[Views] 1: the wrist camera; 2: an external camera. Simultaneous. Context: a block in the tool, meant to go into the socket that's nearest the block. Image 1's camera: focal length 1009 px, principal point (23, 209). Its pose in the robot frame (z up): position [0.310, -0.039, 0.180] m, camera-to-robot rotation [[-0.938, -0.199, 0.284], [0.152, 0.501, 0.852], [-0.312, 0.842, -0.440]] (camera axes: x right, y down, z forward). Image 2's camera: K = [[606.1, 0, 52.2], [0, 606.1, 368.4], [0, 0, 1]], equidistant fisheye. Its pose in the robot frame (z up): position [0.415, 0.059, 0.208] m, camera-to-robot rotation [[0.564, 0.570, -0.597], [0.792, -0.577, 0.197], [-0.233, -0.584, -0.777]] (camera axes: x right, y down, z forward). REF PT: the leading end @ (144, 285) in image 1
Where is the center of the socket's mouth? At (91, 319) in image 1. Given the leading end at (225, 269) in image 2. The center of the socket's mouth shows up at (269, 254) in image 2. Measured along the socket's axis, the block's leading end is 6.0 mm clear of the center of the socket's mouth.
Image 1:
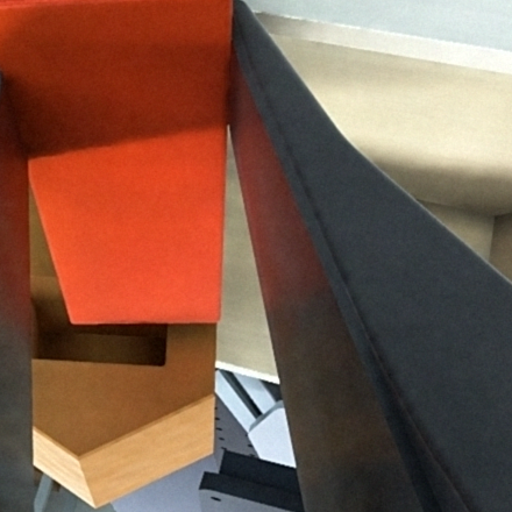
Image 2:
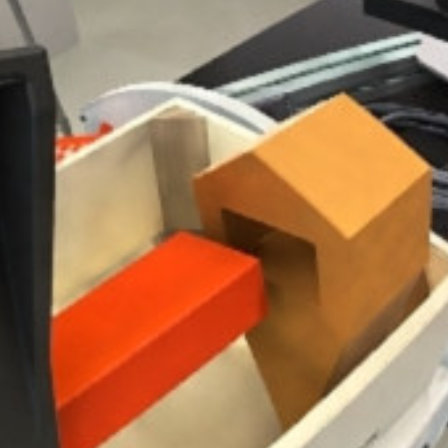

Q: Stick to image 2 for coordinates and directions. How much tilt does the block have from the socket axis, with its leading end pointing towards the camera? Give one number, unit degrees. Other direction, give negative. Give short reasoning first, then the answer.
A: If it were straight, the block would be seen about 60° from end-on
It's seen about 59° from end-on
Its tail end leans 60 - 59 = 1° closer to the camera, so its leading end points farther from the camera
=> -1
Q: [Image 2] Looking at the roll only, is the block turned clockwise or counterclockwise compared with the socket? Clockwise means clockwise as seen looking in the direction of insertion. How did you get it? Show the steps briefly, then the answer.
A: Across its leading end, its midline runs from (218, 242) to (231, 295)
Matched to the socket, that would run from (220, 243) to (230, 294)
So it's rolled about 4° counterclockwise
=> Counterclockwise
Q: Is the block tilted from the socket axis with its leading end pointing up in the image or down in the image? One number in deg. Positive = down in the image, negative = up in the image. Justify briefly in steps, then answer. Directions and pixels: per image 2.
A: Leading end at (225, 269)
30 mm back along its center line: (132, 336)
If it were straight, that would be at (133, 338)
The difference has a component of 1.8 px up in the image
At about 4.41 px/mm, that's 1.8 / 4.41 = 0.4 mm
Its tail end leans asin(0.4 / 30) = 1° that way, so its leading end points down in the image
=> 1
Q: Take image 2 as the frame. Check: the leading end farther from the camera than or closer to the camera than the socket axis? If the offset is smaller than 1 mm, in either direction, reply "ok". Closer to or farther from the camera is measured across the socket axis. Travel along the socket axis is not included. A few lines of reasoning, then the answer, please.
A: Image 2: leading end at (225, 269), socket at (269, 254)
Image 1: leading end at (144, 285), socket at (91, 319)
Let g be the gap along the axis, d the offset away from image 2's camera, and s the offset downward in image 2
s ≈ -3.6 mm
In image 2 it looks 11.0 mm out along the axis: 0.83 g + 0.56 d + 0.01 s = 11.0
In image 1 it looks 11.2 mm across the axis (right is positive): 0.89 d - 0.46 s = 11.2
Solving: g = 6.1 mm, d = 10.7 mm
=> Farther
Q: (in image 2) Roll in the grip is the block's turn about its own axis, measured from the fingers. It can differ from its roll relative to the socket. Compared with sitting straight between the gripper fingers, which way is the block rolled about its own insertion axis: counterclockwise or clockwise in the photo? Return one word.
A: clockwise
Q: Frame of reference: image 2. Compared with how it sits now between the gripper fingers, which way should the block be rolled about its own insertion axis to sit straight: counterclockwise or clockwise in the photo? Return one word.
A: counterclockwise
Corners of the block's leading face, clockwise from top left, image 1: (73, 249), (217, 246), (220, 323), (70, 325)
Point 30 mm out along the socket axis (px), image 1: (74, 246)
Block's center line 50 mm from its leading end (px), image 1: (127, 141)
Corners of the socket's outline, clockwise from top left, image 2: (219, 206), (315, 244), (320, 307), (231, 263)
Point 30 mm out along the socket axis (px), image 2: (177, 325)
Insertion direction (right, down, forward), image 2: [0.79, -0.58, 0.20]
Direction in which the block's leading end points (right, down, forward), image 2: [0.80, -0.56, 0.21]
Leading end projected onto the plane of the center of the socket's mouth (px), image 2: (241, 257)
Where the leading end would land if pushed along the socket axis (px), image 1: (146, 299)
